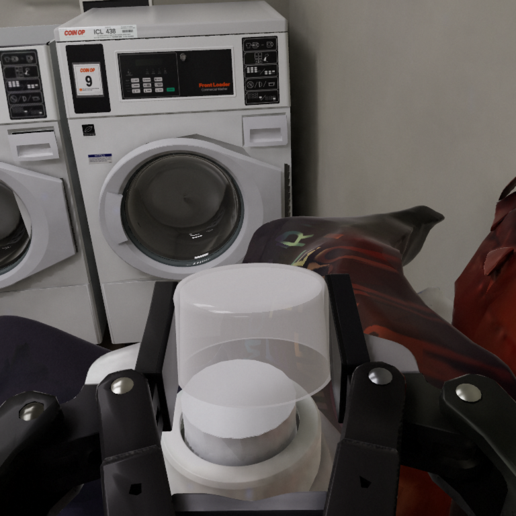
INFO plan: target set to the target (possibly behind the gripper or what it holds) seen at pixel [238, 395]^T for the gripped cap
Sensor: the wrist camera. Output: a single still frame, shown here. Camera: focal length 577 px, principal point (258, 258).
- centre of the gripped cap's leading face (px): (255, 368)
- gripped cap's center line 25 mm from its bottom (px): (251, 287)
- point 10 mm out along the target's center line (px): (237, 372)
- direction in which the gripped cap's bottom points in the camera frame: [0.04, 0.97, 0.26]
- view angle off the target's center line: 48°
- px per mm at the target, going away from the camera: 2.0
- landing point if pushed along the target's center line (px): (257, 440)

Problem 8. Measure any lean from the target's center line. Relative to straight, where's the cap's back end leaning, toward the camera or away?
It's leaning away from the camera.

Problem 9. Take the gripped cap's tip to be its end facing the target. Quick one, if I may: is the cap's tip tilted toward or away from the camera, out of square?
Toward

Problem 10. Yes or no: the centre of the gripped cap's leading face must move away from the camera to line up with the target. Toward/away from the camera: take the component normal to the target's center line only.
yes

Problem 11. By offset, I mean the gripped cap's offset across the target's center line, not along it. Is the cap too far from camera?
No
